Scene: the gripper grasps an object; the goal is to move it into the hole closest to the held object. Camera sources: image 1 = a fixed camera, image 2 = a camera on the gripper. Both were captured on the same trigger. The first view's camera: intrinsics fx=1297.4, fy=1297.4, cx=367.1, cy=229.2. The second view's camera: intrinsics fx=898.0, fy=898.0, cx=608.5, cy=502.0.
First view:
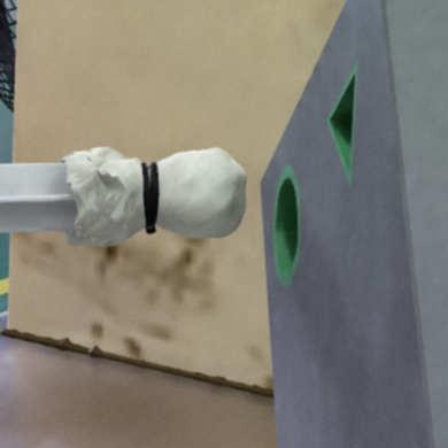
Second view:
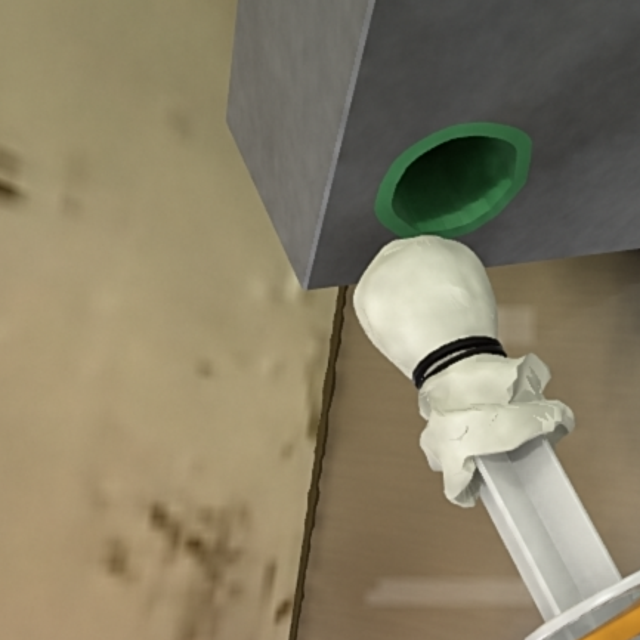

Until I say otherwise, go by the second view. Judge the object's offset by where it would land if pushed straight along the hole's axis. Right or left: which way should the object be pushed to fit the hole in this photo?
It should be pushed to the right.
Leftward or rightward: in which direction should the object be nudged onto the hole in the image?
Rightward
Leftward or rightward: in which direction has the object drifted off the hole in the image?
Leftward
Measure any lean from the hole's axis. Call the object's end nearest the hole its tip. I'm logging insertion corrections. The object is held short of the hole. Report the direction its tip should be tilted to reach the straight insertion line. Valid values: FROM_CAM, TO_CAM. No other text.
FROM_CAM
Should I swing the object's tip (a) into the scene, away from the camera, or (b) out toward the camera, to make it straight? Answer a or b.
a
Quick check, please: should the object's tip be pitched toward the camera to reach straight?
No
